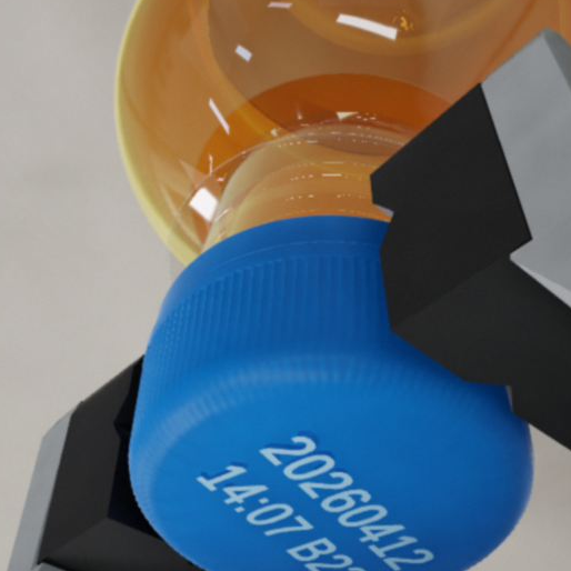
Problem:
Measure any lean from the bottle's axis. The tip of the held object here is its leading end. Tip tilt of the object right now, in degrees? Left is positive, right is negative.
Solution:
+6°
